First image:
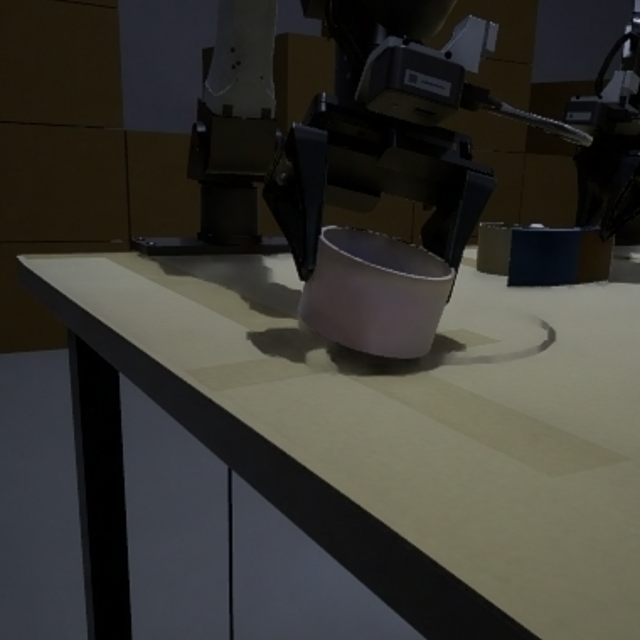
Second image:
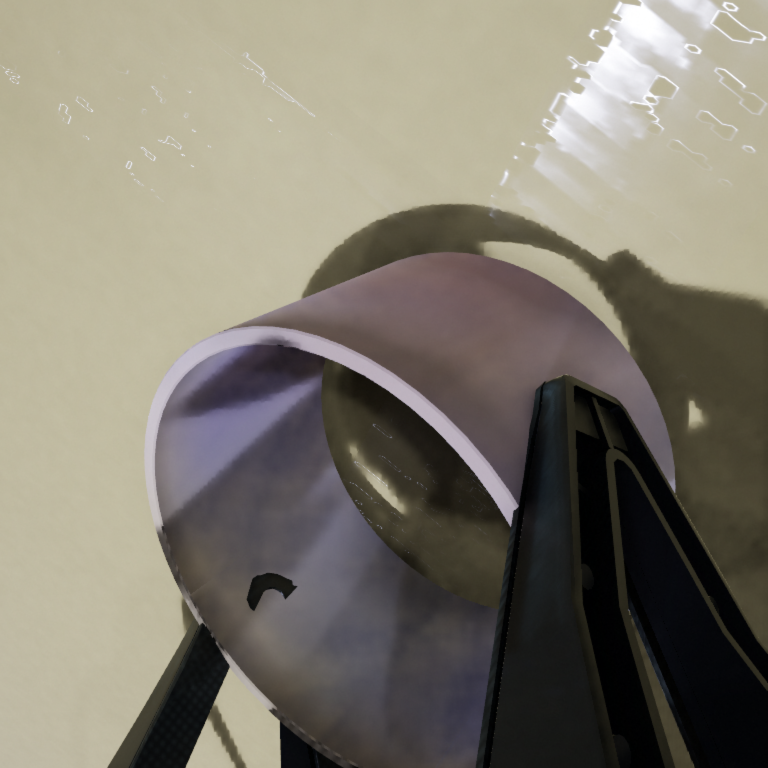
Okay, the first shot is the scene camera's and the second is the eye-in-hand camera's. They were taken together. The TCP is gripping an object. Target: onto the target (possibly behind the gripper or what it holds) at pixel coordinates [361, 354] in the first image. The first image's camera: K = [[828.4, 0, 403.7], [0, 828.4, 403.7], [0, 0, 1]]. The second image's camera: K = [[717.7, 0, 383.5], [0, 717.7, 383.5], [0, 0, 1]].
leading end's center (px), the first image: (364, 327)
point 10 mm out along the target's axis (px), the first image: (361, 338)
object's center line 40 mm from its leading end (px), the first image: (383, 264)
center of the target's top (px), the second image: (489, 409)
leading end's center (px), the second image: (467, 450)
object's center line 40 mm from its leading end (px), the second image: (349, 552)
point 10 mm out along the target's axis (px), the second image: (479, 430)
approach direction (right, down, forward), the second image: [0.33, -0.42, 0.85]
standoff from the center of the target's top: 16.2 mm
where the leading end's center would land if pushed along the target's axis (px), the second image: (483, 414)
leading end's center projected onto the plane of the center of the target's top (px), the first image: (363, 354)
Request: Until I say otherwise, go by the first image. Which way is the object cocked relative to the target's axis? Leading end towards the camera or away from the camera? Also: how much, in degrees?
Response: away, 7°
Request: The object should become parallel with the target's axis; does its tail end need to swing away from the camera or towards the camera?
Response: away
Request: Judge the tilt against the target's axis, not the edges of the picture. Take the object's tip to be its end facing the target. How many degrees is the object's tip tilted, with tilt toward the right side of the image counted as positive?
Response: -14°
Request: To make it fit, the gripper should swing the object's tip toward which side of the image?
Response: Right
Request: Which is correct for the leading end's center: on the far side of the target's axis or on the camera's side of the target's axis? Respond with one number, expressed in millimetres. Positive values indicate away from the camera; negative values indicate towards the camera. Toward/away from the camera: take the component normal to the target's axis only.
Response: 0.9
